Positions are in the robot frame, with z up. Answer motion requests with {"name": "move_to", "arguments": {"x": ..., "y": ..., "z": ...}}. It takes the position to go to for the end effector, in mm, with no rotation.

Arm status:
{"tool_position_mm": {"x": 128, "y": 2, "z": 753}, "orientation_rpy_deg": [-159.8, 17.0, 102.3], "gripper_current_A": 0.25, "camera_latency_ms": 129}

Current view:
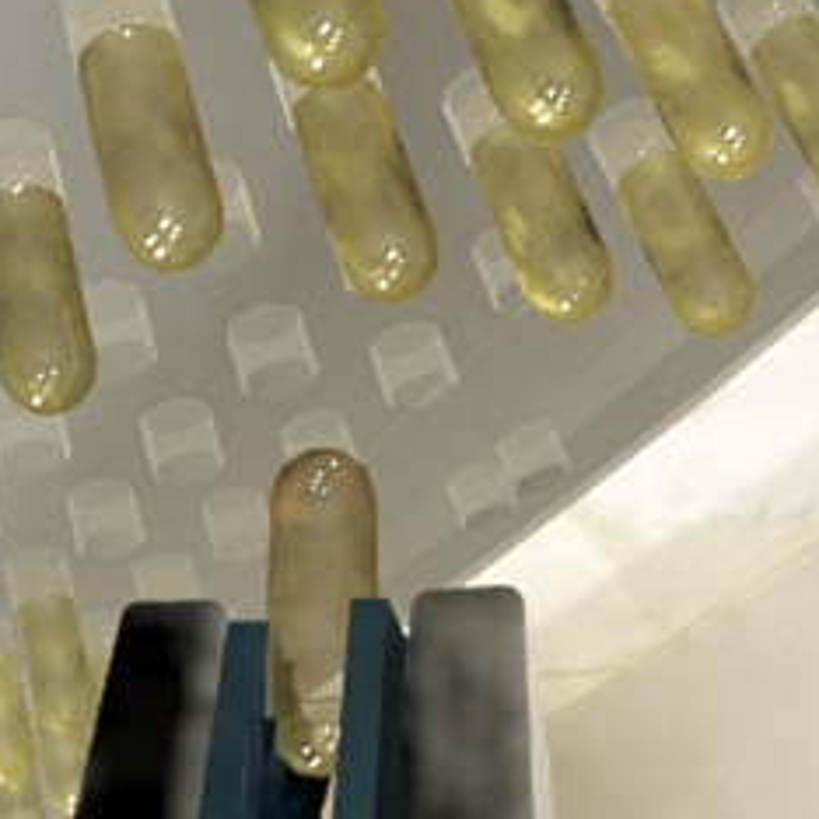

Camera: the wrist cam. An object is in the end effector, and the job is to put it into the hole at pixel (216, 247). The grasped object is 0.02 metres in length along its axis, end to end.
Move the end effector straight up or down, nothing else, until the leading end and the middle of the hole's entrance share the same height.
{"name": "move_to", "arguments": {"x": 128, "y": 2, "z": 732}}
